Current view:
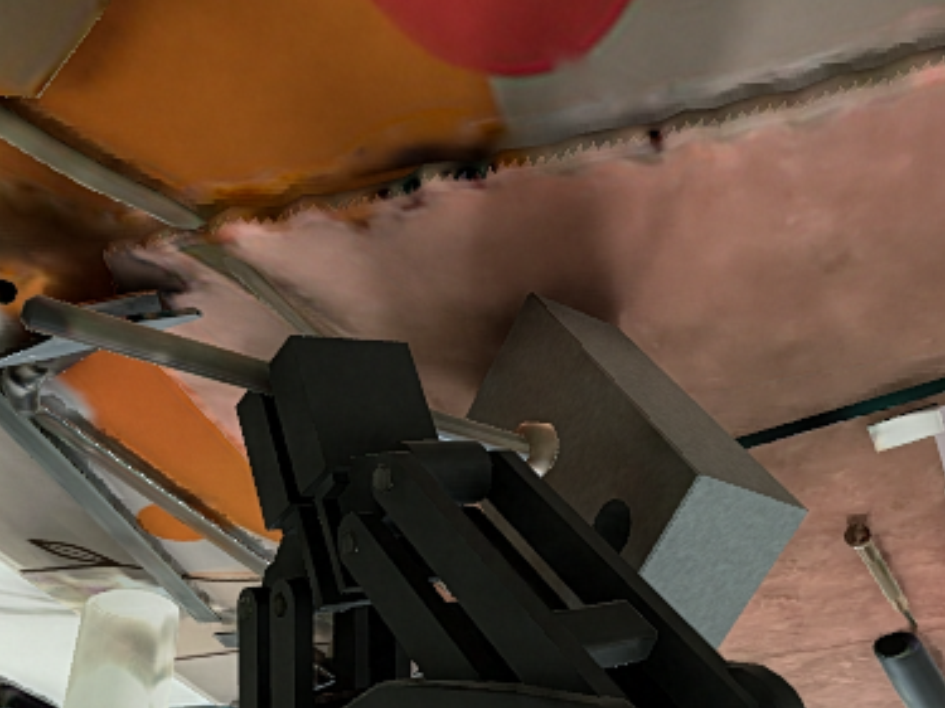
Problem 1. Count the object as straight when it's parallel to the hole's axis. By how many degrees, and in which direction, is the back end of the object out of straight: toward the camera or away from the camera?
2°, toward the camera
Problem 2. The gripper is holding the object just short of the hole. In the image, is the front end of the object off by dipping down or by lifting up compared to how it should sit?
up
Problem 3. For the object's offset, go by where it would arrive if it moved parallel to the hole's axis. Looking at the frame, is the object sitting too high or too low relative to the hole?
Too high
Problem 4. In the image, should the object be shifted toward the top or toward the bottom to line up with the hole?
Toward the bottom
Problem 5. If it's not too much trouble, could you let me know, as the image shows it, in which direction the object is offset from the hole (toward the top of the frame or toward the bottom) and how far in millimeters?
Toward the top of the frame, 9 mm
